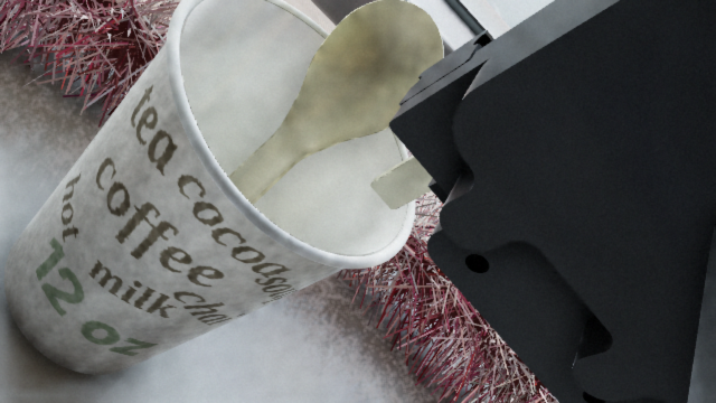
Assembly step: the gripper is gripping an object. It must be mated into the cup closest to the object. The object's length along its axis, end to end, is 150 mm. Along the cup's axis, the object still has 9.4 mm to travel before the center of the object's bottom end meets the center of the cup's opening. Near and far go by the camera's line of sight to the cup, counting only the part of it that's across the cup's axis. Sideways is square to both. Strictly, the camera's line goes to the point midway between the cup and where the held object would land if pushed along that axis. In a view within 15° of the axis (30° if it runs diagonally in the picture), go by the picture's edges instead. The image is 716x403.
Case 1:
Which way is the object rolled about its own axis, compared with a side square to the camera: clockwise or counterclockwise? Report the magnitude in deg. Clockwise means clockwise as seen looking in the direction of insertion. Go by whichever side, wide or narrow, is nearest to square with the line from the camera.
17.8° counterclockwise
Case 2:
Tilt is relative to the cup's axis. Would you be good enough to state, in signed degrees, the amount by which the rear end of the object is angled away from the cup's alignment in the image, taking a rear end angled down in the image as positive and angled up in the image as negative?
+2.7°
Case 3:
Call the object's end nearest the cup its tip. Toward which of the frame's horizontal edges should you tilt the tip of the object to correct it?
Toward the bottom edge
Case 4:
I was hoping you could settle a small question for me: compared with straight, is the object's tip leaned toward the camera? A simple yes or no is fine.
No
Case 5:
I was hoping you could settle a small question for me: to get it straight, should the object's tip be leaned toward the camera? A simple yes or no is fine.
Yes
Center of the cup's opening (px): (304,116)
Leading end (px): (383,194)
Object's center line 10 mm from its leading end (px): (409,179)
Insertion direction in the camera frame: [-0.70, 0.48, 0.53]
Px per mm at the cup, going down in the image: 3.7
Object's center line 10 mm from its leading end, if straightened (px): (411,175)
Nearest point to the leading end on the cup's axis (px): (328,97)
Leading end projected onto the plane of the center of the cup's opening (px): (357,211)
